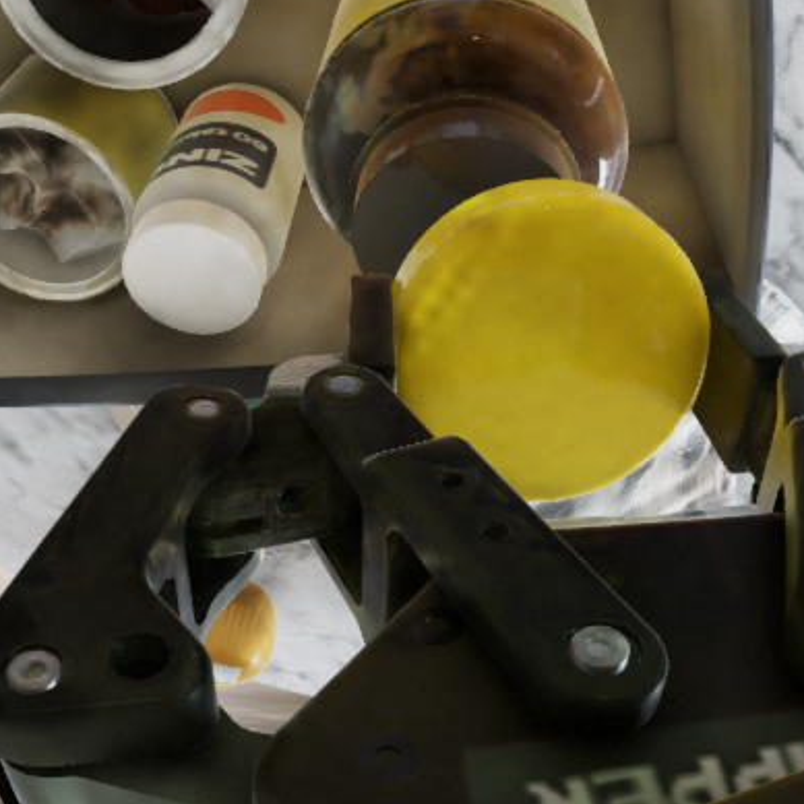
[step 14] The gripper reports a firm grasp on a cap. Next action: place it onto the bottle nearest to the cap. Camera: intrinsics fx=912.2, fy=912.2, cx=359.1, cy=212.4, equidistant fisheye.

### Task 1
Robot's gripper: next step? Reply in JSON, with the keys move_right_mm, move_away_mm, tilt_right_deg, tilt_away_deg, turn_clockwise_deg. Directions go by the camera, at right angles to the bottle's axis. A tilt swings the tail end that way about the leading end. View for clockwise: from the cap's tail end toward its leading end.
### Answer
{"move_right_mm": -13.4, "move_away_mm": 3.7, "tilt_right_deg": -7, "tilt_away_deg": 20, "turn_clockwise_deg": 0}
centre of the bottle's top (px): [466, 239]
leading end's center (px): [538, 331]
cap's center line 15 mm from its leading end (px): [553, 364]
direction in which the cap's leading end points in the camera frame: [0.02, -0.24, 0.97]
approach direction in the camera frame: [0.09, -0.56, 0.82]
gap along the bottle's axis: 34.7 mm
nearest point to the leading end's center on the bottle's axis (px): [466, 349]
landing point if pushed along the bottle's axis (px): [528, 222]
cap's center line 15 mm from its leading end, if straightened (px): [543, 389]
